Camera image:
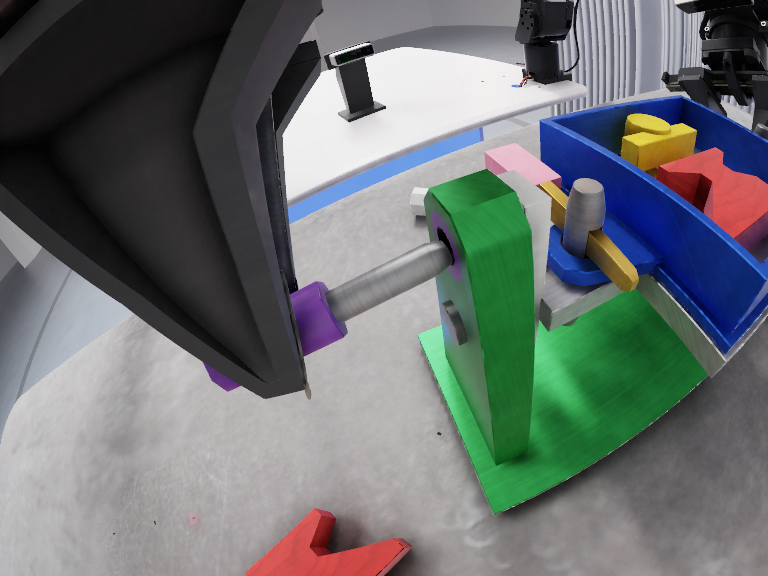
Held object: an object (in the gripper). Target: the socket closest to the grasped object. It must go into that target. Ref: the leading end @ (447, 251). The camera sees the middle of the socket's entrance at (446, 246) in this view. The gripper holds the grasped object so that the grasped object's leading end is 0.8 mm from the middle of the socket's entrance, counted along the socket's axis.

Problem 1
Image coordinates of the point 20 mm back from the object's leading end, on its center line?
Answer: (368, 290)
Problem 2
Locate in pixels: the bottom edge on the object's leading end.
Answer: (453, 264)
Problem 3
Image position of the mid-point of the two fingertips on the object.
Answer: (283, 371)
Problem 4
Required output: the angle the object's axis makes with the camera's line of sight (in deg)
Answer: 79
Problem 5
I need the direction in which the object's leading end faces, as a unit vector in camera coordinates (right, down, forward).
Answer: [0.90, -0.44, -0.03]
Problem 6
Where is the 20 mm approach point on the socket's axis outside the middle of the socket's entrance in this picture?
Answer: (367, 278)
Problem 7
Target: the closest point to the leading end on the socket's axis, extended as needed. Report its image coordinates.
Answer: (443, 247)
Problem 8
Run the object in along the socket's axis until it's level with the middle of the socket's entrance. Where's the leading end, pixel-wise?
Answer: (450, 250)
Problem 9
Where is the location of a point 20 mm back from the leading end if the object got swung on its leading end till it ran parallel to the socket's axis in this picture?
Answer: (365, 285)
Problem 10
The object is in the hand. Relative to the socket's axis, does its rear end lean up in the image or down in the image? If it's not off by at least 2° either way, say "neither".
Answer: down
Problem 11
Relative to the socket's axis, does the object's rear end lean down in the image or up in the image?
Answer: down
